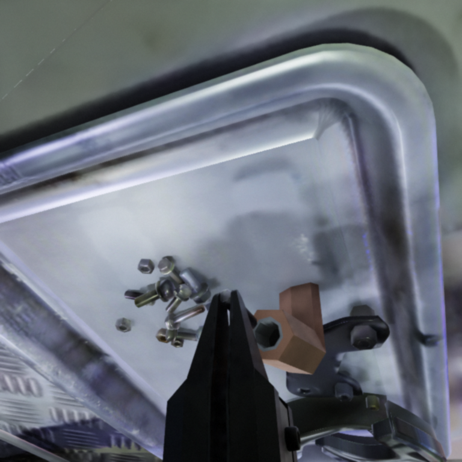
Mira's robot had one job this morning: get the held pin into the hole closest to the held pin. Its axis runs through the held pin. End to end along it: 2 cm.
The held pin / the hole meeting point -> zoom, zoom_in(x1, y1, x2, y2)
zoom_in(190, 270, 300, 380)
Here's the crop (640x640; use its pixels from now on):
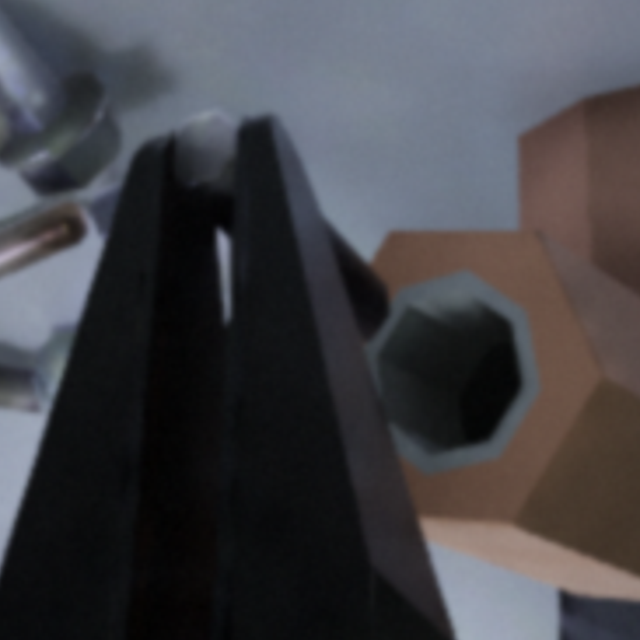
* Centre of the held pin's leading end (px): (356, 311)
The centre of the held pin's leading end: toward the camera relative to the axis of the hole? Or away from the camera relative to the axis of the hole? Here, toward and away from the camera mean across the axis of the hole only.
Away
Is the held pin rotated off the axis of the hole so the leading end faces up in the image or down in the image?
Down
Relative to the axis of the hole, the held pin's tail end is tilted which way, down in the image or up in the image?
Up
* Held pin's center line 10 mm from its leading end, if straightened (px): (274, 269)
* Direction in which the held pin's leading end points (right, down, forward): [0.45, 0.60, 0.66]
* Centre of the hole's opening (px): (447, 370)
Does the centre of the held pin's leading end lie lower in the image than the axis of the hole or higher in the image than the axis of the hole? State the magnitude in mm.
Higher, 0.7 mm
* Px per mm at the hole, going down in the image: 17.1
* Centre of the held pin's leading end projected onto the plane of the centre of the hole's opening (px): (393, 330)
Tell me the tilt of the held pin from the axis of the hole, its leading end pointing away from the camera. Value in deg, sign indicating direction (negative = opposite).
-5
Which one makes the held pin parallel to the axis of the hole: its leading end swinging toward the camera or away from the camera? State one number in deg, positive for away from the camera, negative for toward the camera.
5
